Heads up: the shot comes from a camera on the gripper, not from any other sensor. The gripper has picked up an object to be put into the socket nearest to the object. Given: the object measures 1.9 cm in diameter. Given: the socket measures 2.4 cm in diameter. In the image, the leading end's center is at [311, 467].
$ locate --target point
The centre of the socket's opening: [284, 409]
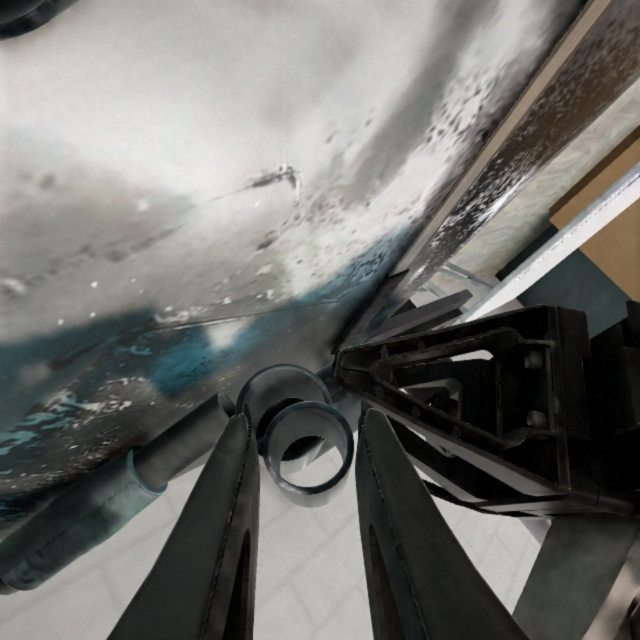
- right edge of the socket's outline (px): [326, 410]
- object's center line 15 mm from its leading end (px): [309, 454]
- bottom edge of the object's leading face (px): [311, 508]
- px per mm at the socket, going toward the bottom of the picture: 3.5
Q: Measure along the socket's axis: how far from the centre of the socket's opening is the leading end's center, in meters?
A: Unclear from nearly end-on: roughly 0.0000 to 0.0090 m. A look from the side would settle it.
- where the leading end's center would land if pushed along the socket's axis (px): [310, 469]
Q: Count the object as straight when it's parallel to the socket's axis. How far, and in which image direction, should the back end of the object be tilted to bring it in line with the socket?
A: 5° to the right
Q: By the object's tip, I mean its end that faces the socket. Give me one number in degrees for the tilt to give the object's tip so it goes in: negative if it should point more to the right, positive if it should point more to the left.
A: +5°
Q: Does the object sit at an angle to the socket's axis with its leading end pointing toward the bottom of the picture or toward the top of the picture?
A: down
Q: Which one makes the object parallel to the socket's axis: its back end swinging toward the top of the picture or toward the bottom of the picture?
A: down
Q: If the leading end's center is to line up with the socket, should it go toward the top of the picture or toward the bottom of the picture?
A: up
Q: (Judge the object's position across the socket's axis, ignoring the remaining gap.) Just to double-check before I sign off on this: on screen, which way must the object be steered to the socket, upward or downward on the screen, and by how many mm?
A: Upward, 16.1 mm
